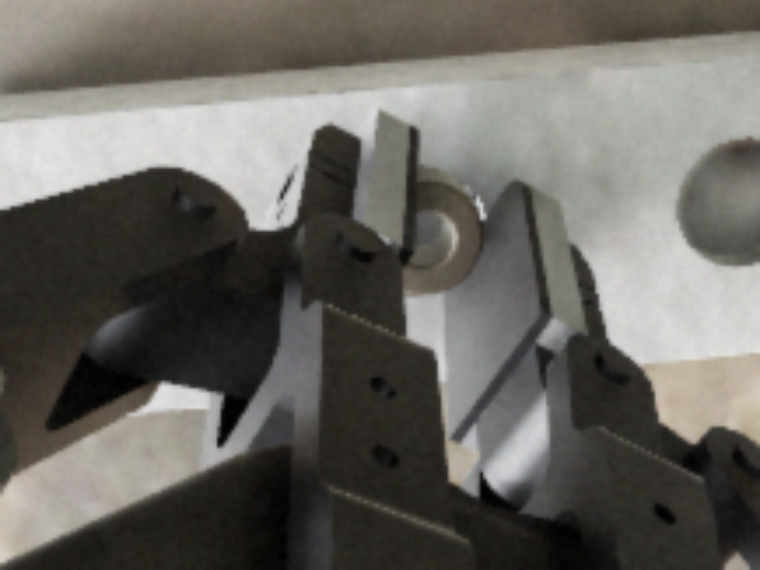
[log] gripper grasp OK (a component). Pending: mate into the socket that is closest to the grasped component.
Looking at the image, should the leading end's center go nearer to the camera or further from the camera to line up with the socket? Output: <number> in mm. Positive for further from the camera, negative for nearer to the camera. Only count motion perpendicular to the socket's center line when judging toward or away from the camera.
2.9

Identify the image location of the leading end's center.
x=416, y=219

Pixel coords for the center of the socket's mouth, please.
x=419, y=233

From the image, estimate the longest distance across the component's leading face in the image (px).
115

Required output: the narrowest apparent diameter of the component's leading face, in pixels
109

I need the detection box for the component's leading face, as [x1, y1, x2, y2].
[359, 164, 472, 274]

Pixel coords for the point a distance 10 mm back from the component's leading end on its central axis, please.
x=425, y=238

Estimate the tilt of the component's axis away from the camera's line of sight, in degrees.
17.0

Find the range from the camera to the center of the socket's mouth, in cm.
19.4 cm

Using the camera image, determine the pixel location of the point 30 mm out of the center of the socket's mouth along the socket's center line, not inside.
x=439, y=296

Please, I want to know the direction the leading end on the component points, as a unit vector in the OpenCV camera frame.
[-0.12, -0.30, 0.95]

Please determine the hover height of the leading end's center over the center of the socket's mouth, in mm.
2.9

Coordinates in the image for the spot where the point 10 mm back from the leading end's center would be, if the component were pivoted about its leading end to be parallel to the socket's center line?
x=422, y=238

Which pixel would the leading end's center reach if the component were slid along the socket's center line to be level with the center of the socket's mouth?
x=414, y=214
